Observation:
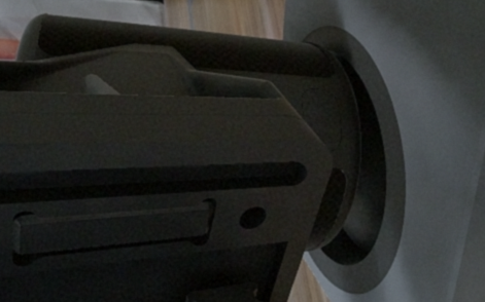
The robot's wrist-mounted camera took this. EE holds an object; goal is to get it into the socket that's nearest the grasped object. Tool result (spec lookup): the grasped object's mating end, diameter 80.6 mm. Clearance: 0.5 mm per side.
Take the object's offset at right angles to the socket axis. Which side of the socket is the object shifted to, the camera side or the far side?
The far side, 5.5 mm.
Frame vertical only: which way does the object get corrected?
Toward the bottom
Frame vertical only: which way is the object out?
Toward the top
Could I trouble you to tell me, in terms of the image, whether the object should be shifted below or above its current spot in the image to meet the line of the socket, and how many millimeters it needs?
Below, 5.0 mm
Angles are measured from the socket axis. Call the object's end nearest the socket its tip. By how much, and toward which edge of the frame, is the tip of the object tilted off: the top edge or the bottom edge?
5.2° toward the bottom edge
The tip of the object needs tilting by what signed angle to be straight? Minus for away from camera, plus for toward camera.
+4.3°
